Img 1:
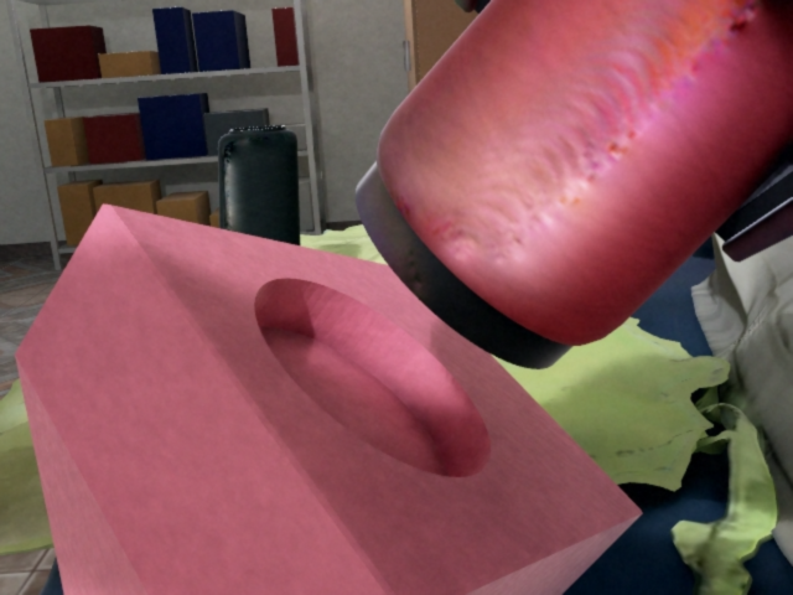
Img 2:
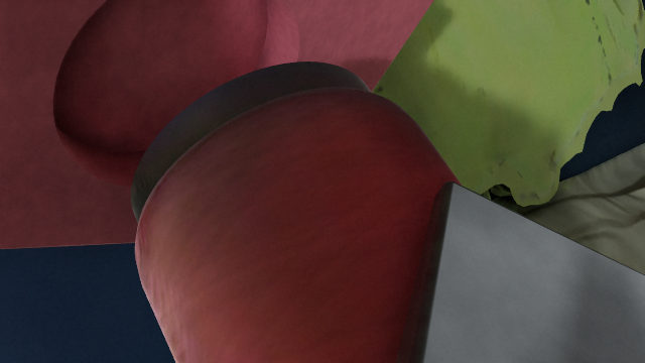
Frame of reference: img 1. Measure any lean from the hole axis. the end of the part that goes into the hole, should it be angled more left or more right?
right
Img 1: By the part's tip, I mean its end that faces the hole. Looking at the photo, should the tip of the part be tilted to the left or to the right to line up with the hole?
To the right.
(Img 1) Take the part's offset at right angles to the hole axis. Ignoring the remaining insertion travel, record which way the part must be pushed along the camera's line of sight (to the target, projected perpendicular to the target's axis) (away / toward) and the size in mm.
Toward, 1 mm
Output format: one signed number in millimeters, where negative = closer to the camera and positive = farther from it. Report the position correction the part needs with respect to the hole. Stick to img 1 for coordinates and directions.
-1
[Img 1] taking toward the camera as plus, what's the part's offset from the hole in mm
-1 mm
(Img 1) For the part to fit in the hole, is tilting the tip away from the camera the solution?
No
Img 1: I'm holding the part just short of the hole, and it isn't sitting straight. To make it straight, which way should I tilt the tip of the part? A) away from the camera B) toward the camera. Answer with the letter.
B
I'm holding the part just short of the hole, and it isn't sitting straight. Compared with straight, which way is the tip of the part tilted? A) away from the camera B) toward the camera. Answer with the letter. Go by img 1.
A
